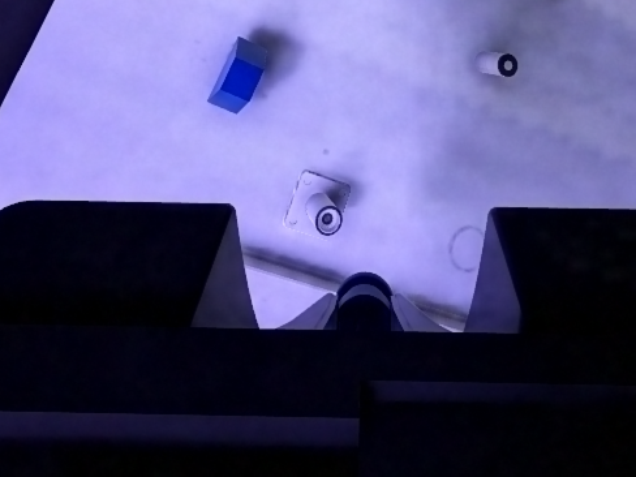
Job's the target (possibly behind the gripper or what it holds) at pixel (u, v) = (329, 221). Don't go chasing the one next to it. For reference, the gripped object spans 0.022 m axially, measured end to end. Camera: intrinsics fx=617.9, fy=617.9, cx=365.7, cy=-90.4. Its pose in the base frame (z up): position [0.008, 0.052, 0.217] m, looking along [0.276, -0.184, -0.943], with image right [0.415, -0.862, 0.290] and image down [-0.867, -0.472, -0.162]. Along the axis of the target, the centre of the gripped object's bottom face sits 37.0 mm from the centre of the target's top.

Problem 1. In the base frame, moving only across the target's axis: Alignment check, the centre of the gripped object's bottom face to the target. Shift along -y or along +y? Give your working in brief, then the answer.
Move right ≈ -0.1 mm, along [0.43, -0.90, 0.00]
Move down in the image ≈ -8.1 mm, along [-0.90, -0.43, 0.00]
y: -0.1 × -0.9 + -8.1 × -0.43 = 3.6 mm
=> +y
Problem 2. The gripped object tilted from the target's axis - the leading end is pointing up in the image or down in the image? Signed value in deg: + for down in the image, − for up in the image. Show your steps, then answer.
Leading end at (364, 304)
10 mm back along its center line: (364, 321)
If it were straight, that would be at (377, 323)
The difference has a component of 3.5 px up in the image
At about 4.85 px/mm, that's 3.5 / 4.85 = 0.7 mm
Its back end leans asin(0.7 / 10) = 4° that way, so its leading end points down in the image
=> 4
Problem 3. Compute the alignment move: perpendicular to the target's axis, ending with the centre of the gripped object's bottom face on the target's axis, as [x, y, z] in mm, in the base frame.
[7.2, 3.6, 0.0]
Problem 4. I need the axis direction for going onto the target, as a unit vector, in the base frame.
[0.00, 0.00, -1.00]
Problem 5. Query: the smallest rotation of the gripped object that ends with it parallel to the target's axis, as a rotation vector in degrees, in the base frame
[17, 3, 0]
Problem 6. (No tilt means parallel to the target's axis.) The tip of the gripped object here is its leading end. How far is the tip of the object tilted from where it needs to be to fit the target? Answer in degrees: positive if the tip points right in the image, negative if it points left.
+17°
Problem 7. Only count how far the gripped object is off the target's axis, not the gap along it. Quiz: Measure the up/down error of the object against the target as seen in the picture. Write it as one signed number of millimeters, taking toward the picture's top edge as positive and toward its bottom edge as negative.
-8.1 mm
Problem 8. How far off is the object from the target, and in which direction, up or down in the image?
8.1 mm down
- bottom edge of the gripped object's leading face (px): (364, 339)
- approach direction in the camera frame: [-0.29, 0.16, 0.94]
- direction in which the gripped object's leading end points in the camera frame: [-0.01, 0.24, 0.97]
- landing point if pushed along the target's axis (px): (329, 249)
